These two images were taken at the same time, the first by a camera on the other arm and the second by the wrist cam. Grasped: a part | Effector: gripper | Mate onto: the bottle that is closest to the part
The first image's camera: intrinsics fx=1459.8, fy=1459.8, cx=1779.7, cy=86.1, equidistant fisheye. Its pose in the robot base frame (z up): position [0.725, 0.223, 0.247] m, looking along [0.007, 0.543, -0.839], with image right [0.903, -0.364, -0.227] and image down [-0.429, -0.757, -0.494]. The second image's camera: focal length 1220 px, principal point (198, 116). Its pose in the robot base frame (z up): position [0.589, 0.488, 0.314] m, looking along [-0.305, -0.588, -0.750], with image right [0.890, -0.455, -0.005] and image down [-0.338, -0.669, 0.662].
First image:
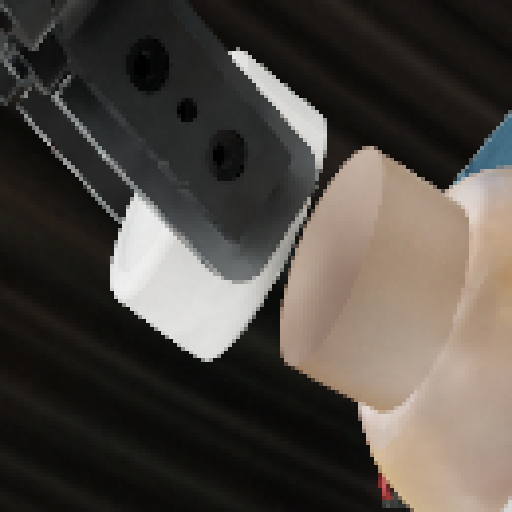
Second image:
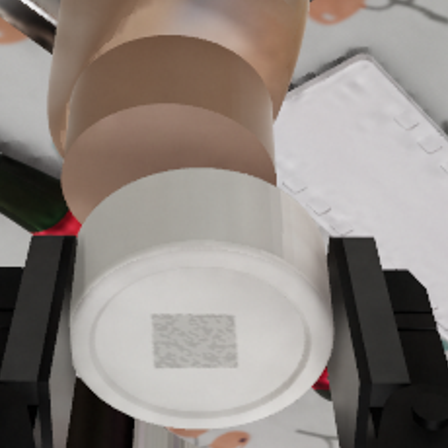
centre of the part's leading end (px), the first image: (257, 234)
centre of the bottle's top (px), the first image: (328, 254)
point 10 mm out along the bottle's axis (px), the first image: (279, 224)
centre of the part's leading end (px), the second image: (199, 264)
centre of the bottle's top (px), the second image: (169, 185)
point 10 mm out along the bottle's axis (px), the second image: (167, 228)
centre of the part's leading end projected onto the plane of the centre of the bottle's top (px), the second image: (199, 201)
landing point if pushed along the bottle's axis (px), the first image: (329, 278)

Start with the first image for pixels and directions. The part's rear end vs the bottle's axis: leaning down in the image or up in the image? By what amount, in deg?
5 degrees up

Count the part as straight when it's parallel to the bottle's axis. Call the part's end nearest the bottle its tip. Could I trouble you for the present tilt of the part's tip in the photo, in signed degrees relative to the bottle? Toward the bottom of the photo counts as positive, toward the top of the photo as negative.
+5°

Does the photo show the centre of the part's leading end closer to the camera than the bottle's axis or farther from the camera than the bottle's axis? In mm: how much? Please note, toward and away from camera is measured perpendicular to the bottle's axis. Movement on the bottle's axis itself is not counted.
5.6 mm closer

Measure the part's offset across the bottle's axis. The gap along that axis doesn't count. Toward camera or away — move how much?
5.6 mm away from the camera.
